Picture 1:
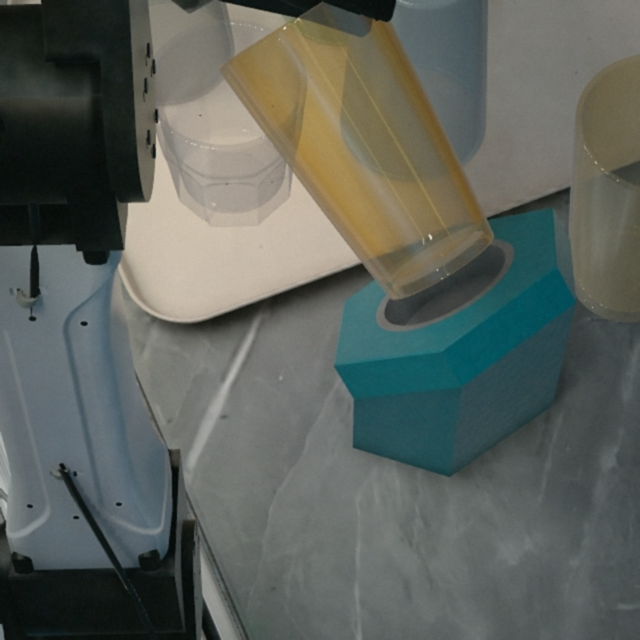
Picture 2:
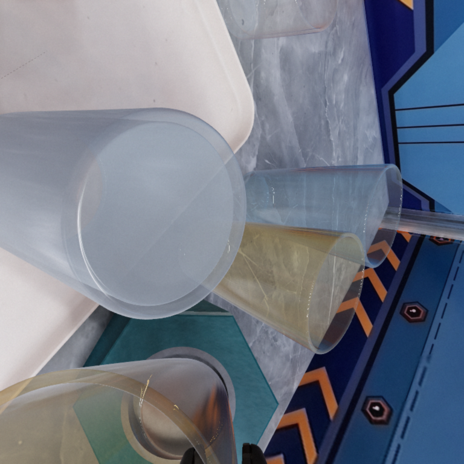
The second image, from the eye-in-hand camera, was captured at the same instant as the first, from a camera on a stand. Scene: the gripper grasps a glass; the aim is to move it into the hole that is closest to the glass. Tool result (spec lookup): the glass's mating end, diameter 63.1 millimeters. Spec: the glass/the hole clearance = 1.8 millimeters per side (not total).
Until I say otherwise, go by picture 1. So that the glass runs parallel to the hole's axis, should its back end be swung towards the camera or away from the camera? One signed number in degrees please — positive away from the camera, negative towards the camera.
-13
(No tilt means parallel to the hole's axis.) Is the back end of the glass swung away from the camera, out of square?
Yes
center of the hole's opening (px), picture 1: (444, 284)
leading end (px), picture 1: (442, 267)
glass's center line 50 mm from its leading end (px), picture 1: (389, 181)
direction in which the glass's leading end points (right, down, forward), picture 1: [0.53, 0.83, 0.16]
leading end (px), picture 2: (183, 407)
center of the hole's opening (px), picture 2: (179, 405)
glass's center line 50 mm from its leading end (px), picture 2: (162, 434)
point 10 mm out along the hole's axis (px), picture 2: (178, 412)
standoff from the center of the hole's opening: 8.2 mm
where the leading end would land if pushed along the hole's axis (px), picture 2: (183, 402)
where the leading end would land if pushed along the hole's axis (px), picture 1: (450, 281)
